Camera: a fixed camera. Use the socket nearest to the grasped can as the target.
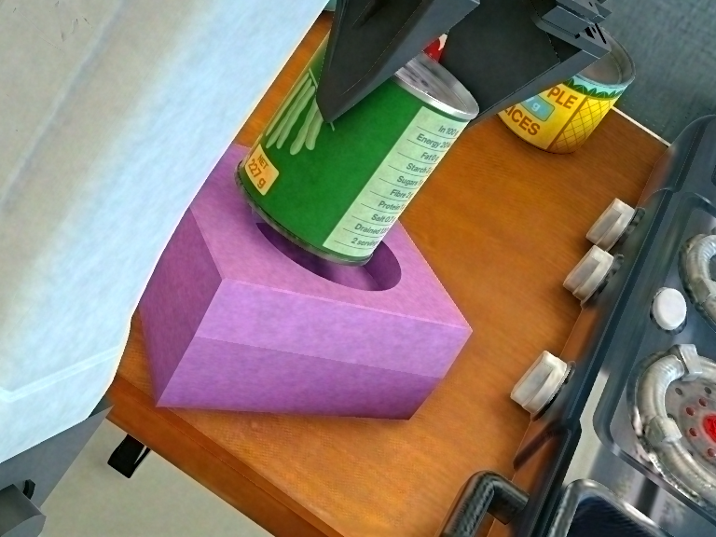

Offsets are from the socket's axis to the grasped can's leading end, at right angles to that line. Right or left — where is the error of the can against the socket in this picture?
Left

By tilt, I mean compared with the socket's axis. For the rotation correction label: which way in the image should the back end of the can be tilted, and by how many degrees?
Left, 7°

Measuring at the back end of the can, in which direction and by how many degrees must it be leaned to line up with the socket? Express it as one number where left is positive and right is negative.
+7°

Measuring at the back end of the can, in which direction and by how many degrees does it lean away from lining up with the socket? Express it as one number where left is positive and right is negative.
-7°

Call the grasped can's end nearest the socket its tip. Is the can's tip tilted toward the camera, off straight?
Yes.

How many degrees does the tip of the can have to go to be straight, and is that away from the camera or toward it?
3°, away from the camera
